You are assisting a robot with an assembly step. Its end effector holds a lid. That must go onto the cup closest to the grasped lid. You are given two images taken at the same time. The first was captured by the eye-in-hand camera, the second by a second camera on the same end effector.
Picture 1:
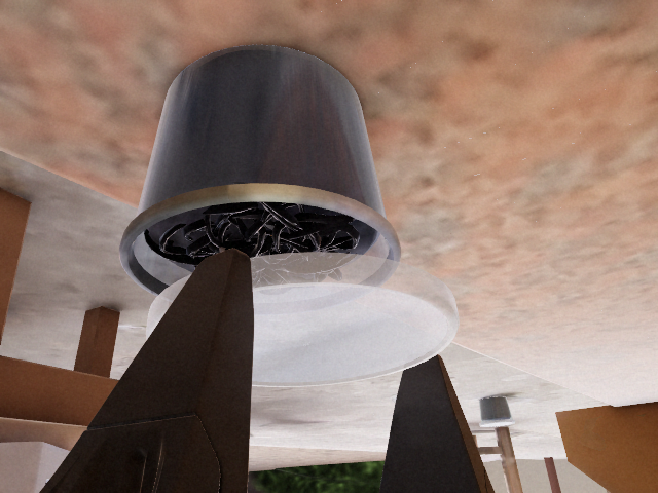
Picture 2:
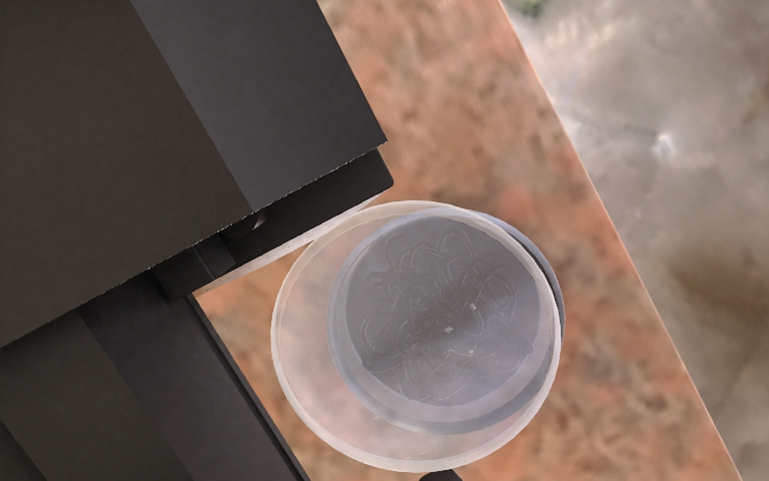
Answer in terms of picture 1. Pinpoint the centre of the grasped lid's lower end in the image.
x=305, y=325
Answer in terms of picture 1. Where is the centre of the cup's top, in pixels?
x=265, y=271
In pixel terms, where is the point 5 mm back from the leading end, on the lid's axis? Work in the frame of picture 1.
x=305, y=342
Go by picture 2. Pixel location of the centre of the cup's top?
x=444, y=327
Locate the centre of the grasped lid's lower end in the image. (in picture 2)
x=413, y=339
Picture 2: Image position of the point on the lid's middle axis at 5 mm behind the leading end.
x=413, y=346
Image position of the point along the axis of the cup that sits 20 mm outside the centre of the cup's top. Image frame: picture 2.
x=451, y=352
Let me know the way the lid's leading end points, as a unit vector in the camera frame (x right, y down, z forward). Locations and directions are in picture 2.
[0.05, -0.22, 0.97]
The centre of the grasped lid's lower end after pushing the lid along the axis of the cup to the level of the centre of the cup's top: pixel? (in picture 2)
x=412, y=319
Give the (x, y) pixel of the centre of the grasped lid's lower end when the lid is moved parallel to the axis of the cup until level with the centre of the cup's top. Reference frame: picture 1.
x=303, y=270
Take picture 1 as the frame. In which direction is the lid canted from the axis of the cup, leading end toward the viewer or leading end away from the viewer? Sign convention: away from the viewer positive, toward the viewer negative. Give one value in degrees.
3.0
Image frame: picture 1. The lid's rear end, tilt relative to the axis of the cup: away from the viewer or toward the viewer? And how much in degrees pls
3.0° toward
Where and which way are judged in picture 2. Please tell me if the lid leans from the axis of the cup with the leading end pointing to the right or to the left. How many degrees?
1.0° right
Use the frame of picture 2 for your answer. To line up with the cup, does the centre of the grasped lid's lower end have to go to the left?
No
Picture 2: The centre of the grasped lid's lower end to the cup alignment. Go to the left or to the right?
Right
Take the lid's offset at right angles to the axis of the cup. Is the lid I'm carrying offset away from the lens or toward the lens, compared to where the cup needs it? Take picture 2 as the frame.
It's offset toward the lens.
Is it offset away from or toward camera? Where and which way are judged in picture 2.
Toward
